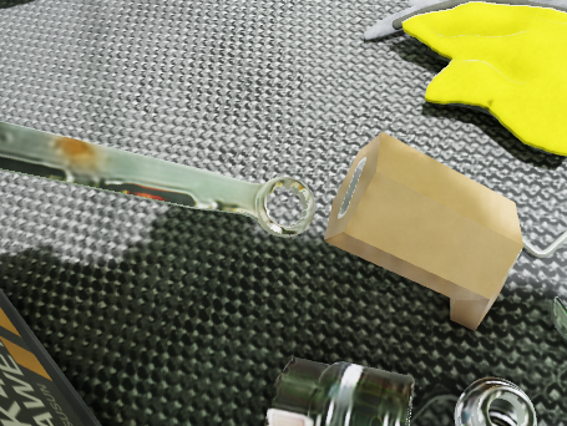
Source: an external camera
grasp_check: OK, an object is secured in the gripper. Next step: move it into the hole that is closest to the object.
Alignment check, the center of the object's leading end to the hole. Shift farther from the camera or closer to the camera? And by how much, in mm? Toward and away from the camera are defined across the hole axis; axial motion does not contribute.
closer, 2 mm
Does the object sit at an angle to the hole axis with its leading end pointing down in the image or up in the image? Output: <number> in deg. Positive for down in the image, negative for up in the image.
-10
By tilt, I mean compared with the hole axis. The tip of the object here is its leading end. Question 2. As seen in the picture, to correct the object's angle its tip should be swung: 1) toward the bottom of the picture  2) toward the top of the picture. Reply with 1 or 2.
1
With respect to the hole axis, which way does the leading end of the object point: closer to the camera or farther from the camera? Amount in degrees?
farther, 10 deg
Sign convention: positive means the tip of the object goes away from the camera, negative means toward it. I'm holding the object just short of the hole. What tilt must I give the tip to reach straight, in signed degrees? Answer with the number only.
-10
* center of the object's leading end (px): (313, 213)
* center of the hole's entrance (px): (352, 187)
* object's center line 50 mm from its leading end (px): (107, 163)
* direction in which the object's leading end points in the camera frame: [0.88, 0.23, 0.42]
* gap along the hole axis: 6 mm
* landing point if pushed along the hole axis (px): (333, 223)
